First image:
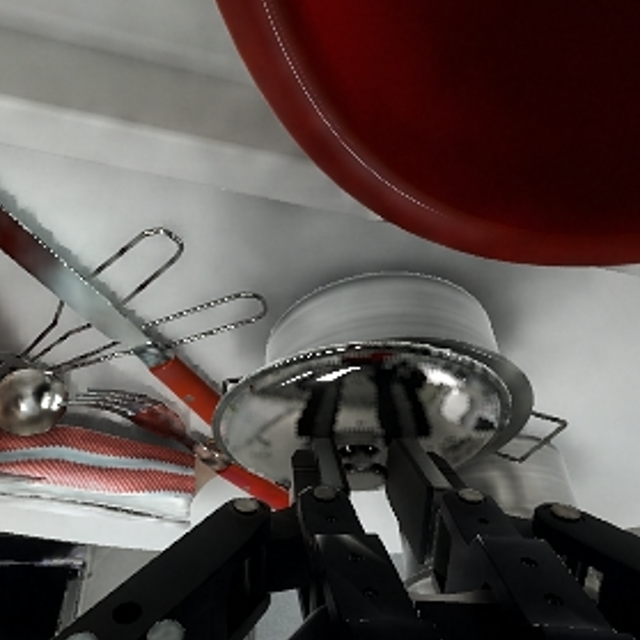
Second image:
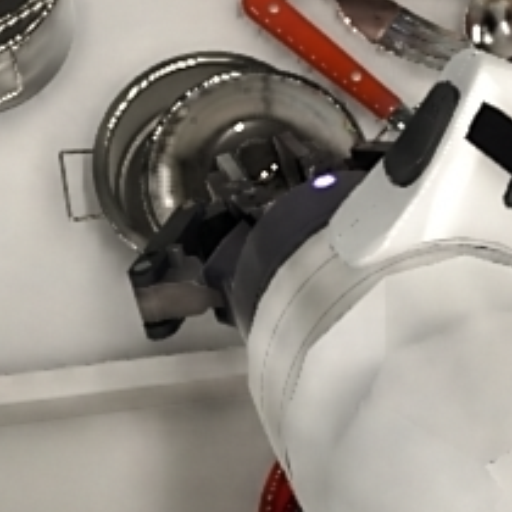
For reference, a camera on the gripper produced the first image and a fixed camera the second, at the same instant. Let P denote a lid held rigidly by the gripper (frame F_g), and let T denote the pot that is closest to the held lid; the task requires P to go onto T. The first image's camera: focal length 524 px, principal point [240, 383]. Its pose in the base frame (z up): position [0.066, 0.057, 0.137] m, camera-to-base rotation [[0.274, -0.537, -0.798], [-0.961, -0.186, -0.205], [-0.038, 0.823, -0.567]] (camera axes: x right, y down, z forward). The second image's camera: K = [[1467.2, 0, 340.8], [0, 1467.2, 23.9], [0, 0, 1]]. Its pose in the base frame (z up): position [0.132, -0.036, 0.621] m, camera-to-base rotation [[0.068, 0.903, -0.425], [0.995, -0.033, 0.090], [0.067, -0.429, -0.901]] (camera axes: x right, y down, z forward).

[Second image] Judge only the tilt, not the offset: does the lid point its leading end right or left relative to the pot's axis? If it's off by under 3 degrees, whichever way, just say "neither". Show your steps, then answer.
Leading end at [257, 174]
10 mm back along its center line: [257, 166]
If it were straight, that would be at [257, 166]
The difference has a component of 0.4 px left
At about 2.47 px/mm, that's 0.4 / 2.47 = 0.2 mm
Its tail end leans asin(0.2 / 10) = 1° that way, so its leading end points right
=> neither
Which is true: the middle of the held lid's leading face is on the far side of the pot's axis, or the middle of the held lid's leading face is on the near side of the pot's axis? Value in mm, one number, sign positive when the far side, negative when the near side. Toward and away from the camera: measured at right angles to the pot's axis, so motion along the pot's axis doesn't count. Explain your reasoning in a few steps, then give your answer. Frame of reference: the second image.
The second image: leading end at [257, 174], pot at [212, 158]
The first image: leading end at [354, 427], pot at [383, 428]
Let g be the gap along the axis, d the offset away from the second image's camera, and s the offset to the right in the second image
s ≈ 18.8 mm
In the second image it looks -7.6 mm out along the axis: 0.35 g + 0.94 d - 0.04 s = -7.6
In the first image it looks -1.4 mm out along the axis: 0.87 g + 0.4 d - 0.28 s = -1.4
Solving: g = 9.4 mm, d = -10.8 mm
=> -10.8
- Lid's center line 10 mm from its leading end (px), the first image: [356, 454]
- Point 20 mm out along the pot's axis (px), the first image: [390, 479]
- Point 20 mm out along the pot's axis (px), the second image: [211, 141]
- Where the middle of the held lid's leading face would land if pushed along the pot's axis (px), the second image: [257, 182]
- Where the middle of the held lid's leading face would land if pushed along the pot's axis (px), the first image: [351, 404]
